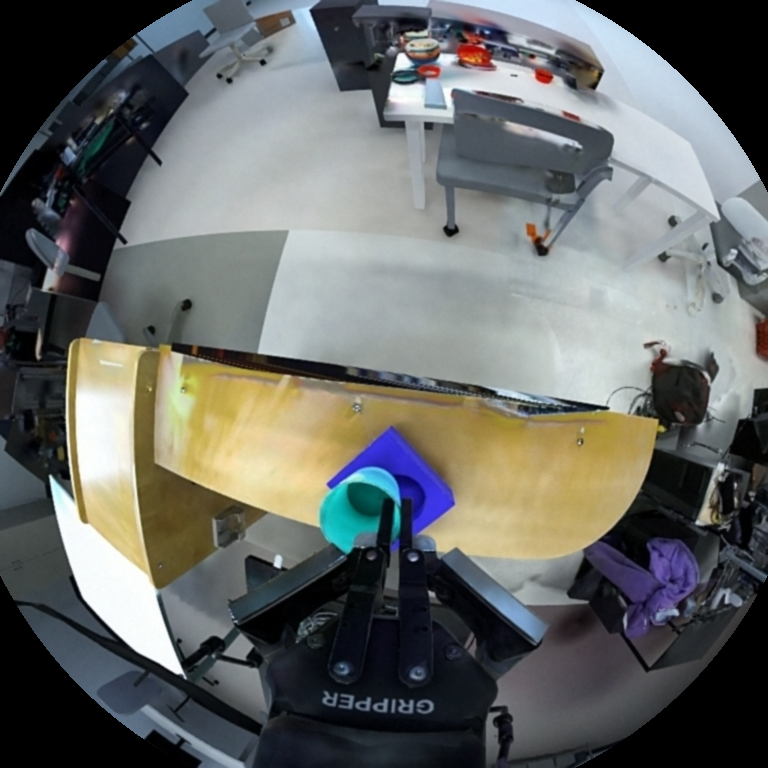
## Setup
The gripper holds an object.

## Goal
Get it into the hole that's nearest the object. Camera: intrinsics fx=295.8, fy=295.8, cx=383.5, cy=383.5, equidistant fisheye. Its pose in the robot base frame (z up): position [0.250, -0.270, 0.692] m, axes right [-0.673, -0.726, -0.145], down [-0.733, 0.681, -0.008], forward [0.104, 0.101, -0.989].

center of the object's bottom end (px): (372, 492)
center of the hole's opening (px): (397, 500)
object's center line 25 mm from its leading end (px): (367, 500)
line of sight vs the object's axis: 16°
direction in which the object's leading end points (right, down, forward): [0.10, 0.12, 0.99]
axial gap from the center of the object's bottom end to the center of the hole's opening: 16 mm
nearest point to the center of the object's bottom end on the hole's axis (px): (395, 507)
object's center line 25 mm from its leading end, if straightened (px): (365, 504)
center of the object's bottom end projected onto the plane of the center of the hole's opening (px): (375, 485)
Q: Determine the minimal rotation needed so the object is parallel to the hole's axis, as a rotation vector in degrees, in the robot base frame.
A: [-6, -3, 0]
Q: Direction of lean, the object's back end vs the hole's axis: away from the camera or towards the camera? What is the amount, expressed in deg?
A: 7° towards
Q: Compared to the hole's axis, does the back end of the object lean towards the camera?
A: yes
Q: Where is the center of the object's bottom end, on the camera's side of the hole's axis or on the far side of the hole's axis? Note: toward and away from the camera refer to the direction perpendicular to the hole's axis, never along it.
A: camera's side
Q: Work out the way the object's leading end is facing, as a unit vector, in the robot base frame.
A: [-0.05, 0.11, -0.99]
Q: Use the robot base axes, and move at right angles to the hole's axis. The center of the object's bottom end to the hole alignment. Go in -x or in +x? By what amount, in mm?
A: 22 mm -x
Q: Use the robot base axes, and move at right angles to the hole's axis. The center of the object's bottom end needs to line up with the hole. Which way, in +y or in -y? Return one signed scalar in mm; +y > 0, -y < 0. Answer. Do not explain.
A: -5
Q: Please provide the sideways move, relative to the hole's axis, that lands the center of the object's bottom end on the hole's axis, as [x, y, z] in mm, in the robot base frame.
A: [-21.7, -5.2, 0.0]
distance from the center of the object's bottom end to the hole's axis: 22 mm
